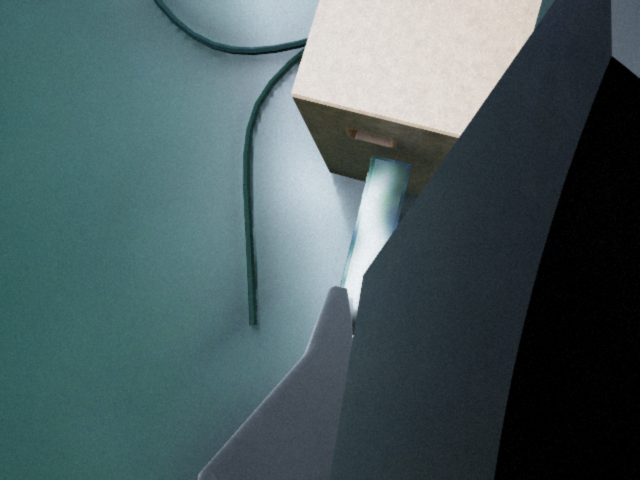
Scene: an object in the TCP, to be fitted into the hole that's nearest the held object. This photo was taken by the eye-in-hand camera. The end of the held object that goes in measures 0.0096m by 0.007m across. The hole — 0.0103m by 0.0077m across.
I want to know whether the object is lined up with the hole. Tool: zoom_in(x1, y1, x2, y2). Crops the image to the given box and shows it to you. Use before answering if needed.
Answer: zoom_in(280, 50, 540, 310)
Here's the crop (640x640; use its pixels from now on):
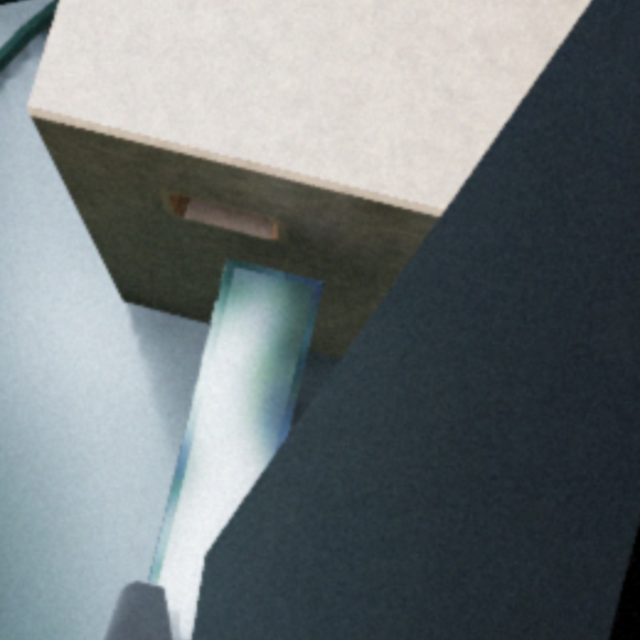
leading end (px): [274, 273]
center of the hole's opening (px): [224, 217]
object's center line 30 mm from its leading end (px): [180, 585]
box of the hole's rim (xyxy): [168, 192, 278, 241]
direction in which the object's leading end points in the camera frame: [0.29, -0.95, 0.09]
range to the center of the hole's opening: 16.8 cm
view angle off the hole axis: 76°
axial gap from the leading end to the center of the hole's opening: 4.2 mm
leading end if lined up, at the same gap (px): [211, 259]
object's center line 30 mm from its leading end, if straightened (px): [183, 585]
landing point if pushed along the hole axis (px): [286, 230]
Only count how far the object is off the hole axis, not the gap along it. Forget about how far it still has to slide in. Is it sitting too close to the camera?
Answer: Yes
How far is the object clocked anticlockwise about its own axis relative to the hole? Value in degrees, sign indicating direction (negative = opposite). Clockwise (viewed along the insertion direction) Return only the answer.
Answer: -8
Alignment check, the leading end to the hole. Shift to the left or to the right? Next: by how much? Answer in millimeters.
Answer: left, 5.9 mm
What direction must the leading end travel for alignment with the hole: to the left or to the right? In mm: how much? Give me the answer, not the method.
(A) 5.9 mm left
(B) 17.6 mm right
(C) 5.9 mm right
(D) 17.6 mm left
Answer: A
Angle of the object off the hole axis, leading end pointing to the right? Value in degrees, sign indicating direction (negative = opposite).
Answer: 0
